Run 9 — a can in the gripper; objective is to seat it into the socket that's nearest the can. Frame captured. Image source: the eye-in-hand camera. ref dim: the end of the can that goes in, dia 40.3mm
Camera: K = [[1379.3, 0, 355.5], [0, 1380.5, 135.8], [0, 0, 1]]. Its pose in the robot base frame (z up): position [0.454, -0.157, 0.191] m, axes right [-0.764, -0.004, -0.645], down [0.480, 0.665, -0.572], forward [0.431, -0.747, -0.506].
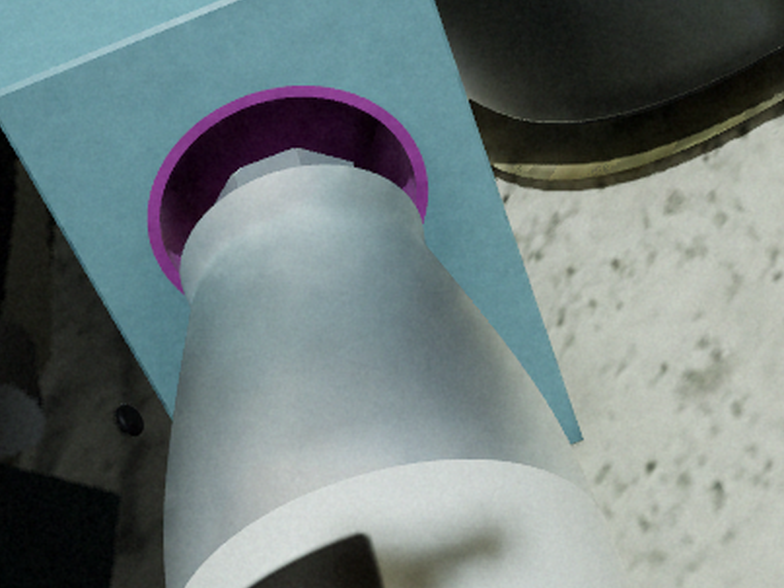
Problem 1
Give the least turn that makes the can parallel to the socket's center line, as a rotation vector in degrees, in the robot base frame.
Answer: [7, 2, 6]

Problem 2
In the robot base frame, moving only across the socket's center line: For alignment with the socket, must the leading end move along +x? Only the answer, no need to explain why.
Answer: yes

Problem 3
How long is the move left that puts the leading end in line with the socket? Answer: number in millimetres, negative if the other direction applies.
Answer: -0.1

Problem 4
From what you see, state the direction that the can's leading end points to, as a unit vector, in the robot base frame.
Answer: [0.18, -0.98, 0.13]

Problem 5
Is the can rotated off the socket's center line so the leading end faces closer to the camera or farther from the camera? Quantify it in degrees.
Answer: closer, 9°

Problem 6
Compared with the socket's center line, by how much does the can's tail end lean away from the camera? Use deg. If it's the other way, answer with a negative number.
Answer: 9

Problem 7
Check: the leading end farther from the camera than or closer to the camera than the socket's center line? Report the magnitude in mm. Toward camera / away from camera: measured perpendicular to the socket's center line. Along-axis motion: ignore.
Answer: closer, 4.2 mm

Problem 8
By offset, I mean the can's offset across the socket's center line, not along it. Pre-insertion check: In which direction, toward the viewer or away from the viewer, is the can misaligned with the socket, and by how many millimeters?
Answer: Toward the viewer, 4.2 mm

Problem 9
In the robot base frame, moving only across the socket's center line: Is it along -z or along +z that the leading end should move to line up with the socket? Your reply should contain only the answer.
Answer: -z
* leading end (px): x=289, y=210
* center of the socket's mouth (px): x=290, y=210
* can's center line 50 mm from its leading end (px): x=362, y=481
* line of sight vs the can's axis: 45°
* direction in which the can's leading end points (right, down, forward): [-0.22, -0.64, 0.74]
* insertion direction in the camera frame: [-0.20, -0.51, 0.84]
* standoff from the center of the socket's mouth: 5.7 mm
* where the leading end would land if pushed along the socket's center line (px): x=283, y=189
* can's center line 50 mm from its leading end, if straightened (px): x=357, y=437
